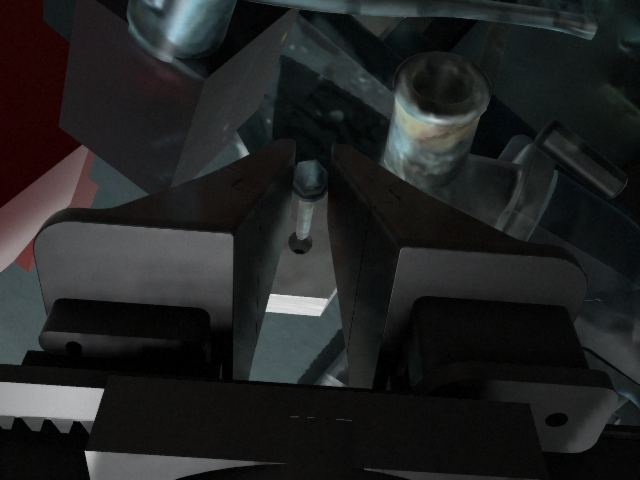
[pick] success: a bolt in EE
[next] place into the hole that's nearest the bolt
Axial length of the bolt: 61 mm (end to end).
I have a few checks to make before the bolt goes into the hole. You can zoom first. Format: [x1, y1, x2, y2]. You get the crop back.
[240, 190, 340, 290]
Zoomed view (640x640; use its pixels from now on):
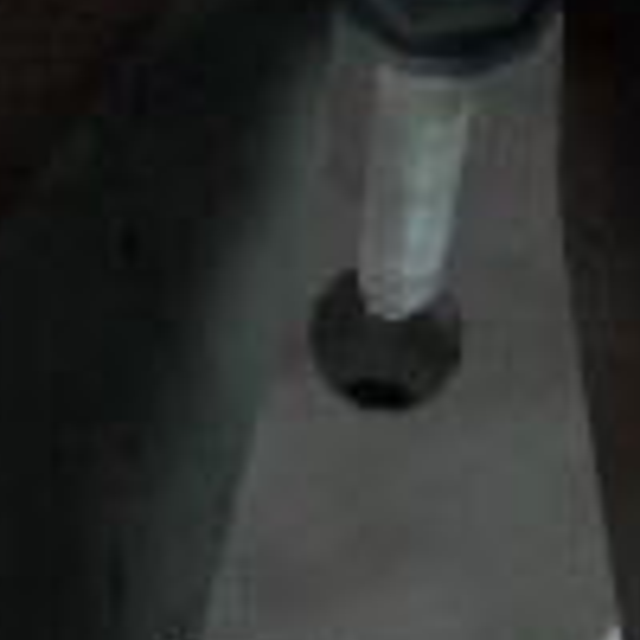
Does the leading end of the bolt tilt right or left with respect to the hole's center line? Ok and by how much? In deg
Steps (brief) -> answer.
Leading end at (399, 276)
30 mm back along its center line: (420, 116)
If it were straight, that would be at (421, 121)
The difference has a component of 1.0 px left
At about 22.52 px/mm, that's 1.0 / 22.52 = 0.0 mm
Its rear end leans asin(0.0 / 30) = 0° that way
Answer: 0°
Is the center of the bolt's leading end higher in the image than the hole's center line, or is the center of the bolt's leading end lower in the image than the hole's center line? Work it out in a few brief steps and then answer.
Leading end at (399, 276), hole at (386, 335)
Gap along the axis ≈ 21.5 mm
Pushed straight in, it lands at (387, 365)
Its miss has a component of 29.7 px down in the image
Scale that way ≈ 17.62 px/mm
Offset = 29.7 / 17.62 = 1.7 mm
Answer: lower
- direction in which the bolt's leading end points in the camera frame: [-0.05, 0.23, 0.97]
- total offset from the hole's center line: 1.7 mm
